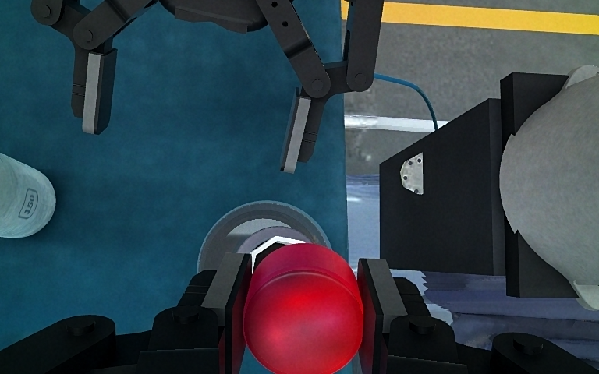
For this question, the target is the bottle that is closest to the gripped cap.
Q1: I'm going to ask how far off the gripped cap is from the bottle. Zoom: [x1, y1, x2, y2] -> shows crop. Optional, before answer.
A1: [200, 200, 370, 370]
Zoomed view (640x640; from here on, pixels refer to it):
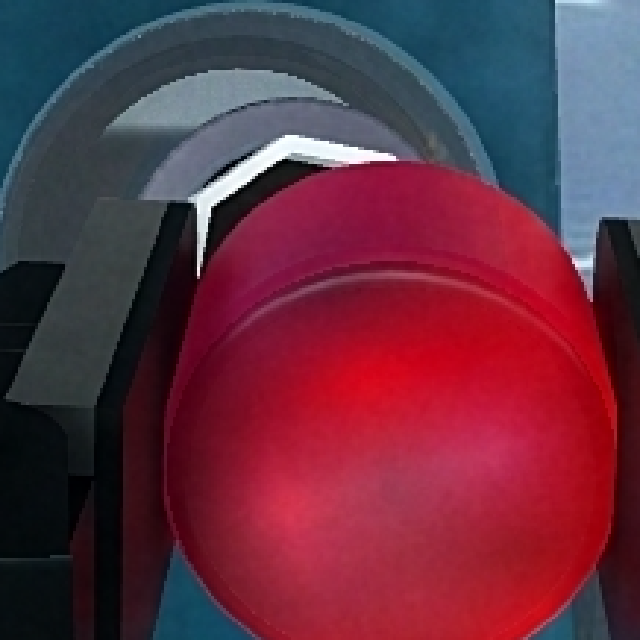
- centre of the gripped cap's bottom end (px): [391, 358]
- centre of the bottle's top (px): [317, 275]
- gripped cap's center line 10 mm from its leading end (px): [391, 417]
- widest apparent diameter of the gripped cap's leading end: 414 px
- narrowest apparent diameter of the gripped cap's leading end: 386 px
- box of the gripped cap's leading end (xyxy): [185, 162, 597, 547]
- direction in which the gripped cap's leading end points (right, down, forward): [0.01, -0.22, 0.98]
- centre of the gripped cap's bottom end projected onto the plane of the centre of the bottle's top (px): [342, 336]

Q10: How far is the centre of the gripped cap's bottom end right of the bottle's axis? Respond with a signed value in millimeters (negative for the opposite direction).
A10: +2.2

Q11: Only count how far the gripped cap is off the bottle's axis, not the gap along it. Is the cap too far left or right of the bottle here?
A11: right

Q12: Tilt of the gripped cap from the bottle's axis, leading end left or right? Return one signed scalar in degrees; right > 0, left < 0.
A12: +7

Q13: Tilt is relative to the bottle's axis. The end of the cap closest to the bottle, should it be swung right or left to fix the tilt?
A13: It should be swung left.

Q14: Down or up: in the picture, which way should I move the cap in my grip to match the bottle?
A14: up

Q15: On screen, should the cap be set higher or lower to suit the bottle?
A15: higher

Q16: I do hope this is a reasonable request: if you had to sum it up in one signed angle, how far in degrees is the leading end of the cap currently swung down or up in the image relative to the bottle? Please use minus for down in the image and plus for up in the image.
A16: +19°
